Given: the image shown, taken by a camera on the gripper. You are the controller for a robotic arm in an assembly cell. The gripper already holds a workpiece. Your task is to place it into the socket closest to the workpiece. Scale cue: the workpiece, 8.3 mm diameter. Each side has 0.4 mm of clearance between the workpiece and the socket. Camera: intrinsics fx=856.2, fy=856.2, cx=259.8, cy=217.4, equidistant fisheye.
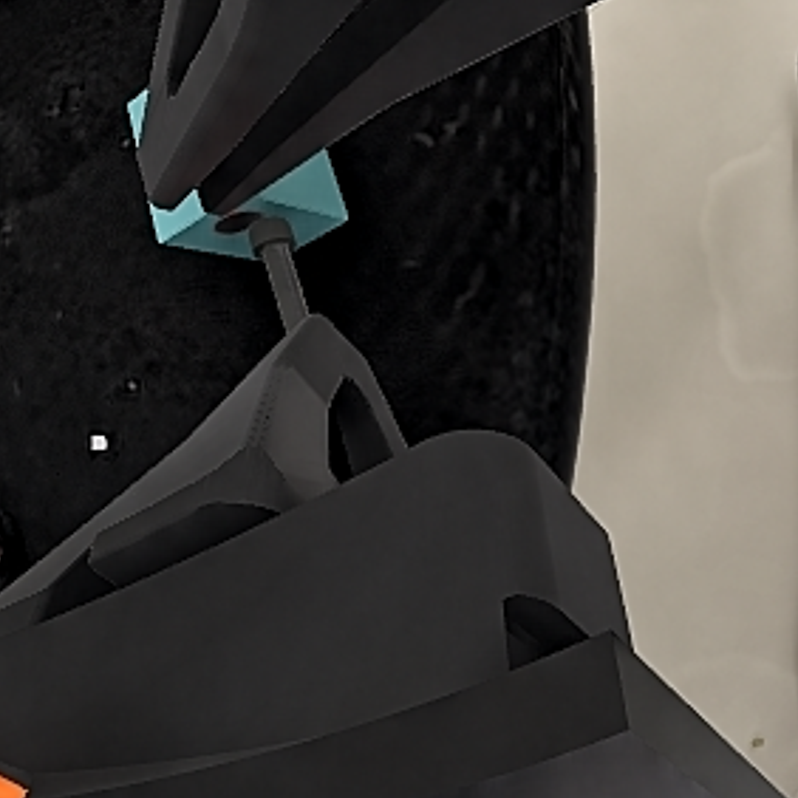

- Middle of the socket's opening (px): (238, 222)
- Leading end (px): (267, 225)
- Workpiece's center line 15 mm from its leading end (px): (288, 296)
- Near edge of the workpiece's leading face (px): (264, 214)
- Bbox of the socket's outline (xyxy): [214, 211, 261, 233]
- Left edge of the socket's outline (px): (214, 229)
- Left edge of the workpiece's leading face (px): (245, 232)
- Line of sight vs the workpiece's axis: 60°
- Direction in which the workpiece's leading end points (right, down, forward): [-0.24, -0.82, 0.51]
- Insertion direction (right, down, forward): [-0.25, -0.89, 0.38]
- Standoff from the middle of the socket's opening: 2.3 mm
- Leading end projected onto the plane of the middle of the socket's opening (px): (264, 214)
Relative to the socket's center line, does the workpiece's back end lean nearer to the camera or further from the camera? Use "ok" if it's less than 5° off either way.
Nearer
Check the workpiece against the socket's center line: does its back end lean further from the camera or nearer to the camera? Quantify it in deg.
Nearer, 8°
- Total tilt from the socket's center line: 8°
